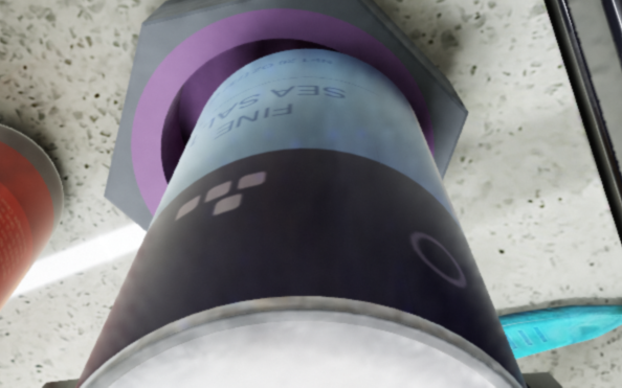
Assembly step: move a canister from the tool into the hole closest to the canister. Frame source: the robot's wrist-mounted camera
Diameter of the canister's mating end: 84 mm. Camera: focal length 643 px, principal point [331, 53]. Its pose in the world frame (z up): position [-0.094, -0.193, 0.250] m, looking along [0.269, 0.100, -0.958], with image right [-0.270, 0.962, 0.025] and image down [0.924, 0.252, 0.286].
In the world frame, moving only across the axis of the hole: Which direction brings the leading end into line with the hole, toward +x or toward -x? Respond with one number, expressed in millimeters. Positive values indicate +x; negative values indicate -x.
1.5

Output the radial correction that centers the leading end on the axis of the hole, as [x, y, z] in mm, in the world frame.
[1.5, -8.9, 0.0]

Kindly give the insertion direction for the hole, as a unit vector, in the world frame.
[0.00, 0.00, -1.00]

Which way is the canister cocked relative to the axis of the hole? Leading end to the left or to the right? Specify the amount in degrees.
1 degree left

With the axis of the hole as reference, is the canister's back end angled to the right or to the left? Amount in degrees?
1 degree right
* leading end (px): [308, 160]
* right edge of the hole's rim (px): [404, 162]
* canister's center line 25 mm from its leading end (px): [308, 193]
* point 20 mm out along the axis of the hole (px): [280, 182]
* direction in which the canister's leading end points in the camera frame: [-0.03, -0.28, 0.96]
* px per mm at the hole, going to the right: 2.8
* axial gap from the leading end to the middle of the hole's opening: 1.7 mm
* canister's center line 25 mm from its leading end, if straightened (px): [307, 194]
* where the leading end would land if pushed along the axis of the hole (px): [308, 157]
